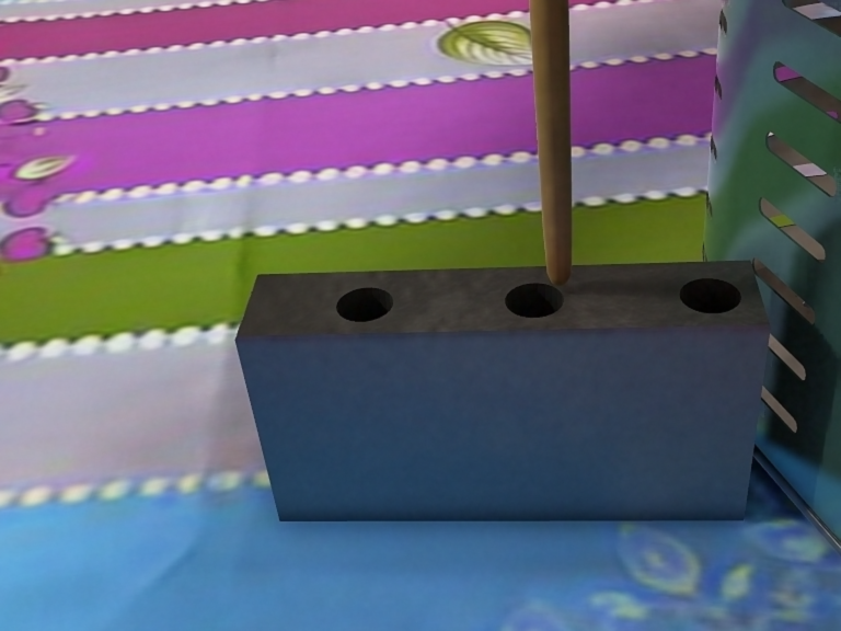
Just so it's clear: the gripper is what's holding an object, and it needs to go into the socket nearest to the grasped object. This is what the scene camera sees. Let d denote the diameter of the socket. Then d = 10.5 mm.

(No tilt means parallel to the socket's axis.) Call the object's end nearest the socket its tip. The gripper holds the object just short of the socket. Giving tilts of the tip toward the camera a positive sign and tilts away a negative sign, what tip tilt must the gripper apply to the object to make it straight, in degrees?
+7°
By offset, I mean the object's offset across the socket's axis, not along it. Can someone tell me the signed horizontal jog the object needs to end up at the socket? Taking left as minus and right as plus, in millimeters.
-5 mm
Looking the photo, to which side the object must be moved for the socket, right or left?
Left
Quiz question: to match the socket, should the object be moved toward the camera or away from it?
Toward it
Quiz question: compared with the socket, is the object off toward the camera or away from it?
Away from it
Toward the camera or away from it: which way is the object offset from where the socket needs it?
Away
